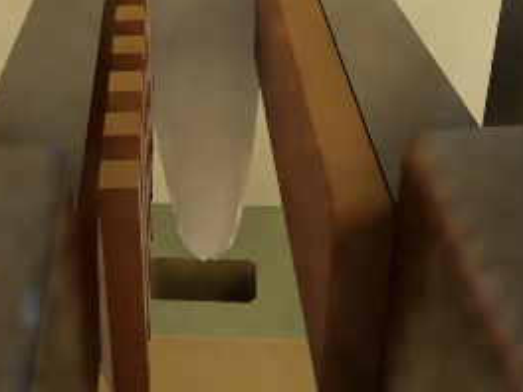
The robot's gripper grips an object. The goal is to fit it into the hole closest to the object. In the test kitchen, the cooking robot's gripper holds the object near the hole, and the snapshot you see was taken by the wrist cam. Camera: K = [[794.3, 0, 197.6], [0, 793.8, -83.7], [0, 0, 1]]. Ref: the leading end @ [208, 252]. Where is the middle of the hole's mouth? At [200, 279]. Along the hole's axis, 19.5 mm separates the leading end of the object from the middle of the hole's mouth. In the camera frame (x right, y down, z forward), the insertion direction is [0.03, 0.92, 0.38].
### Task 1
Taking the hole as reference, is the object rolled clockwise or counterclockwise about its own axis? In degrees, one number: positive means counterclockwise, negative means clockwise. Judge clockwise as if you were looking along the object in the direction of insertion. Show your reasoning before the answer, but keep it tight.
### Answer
Across its leading end, its midline runs from [187, 253] to [229, 250]
Matched to the hole, that would run from [187, 251] to [229, 252]
So it's rolled about 8° counterclockwise
Answer: 8
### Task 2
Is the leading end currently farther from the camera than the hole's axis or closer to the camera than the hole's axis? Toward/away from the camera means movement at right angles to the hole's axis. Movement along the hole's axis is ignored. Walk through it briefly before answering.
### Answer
Leading end at [208, 252], hole at [200, 279]
Gap along the axis ≈ 19.5 mm
Pushed straight in, it lands at [212, 380]
Its miss has a component of 101.1 px closer to the camera
Scale that way ≈ 6.95 px/mm
Offset = 101.1 / 6.95 = 14.5 mm
Answer: Closer
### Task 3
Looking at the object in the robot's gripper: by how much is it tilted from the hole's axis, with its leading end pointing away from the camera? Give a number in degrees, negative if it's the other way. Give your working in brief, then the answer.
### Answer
If it were straight, the object would be seen about 44° from end-on
It's seen about 49° from end-on
Its rear end leans 49 - 44 = 5° farther from the camera, so its leading end points closer to the camera
Answer: -5
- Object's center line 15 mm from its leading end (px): [205, 128]
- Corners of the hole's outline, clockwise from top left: [148, 257], [256, 260], [256, 303], [142, 299]
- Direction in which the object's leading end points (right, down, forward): [0.03, 0.95, 0.30]
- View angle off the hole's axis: 43 degrees
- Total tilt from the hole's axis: 5 degrees
